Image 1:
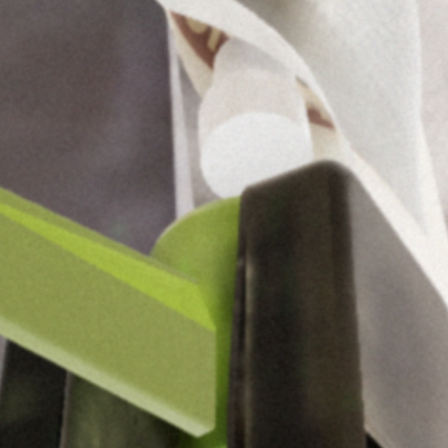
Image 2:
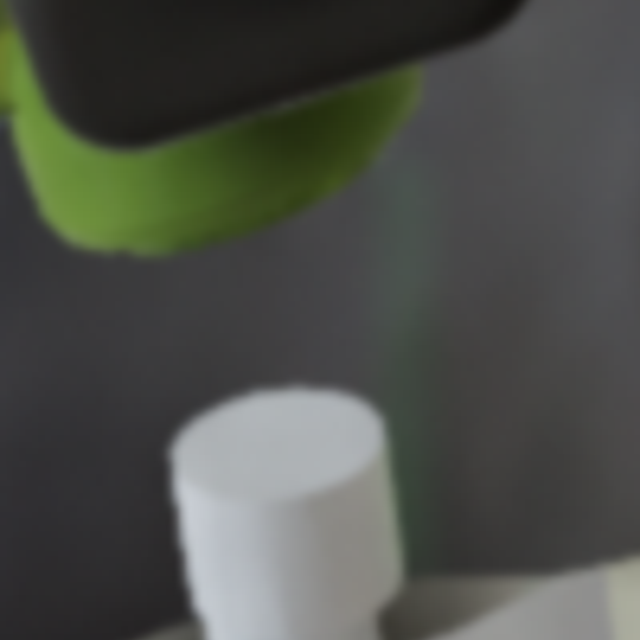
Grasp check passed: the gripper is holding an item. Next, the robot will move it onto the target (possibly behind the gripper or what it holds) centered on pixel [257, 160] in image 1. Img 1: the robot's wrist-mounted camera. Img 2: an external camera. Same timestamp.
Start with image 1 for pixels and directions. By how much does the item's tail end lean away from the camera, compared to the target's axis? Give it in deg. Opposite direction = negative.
17
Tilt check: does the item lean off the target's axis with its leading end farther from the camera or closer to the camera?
closer
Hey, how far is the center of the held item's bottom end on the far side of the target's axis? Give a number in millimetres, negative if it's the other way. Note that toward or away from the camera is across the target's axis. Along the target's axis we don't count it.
0
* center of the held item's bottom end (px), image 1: (261, 246)
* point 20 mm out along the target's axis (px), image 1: (271, 306)
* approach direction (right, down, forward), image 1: [0.00, -0.58, 0.81]
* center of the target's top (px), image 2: (277, 443)
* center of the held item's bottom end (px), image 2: (254, 188)
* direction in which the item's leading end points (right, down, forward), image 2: [0.35, 0.91, 0.24]
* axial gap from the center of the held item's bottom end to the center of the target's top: 13 mm
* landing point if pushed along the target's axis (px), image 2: (289, 441)
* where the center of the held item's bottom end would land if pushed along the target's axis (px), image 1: (253, 156)
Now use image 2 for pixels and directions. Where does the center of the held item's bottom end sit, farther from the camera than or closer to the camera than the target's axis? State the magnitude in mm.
0 mm
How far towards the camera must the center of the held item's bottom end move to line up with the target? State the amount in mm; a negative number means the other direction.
0
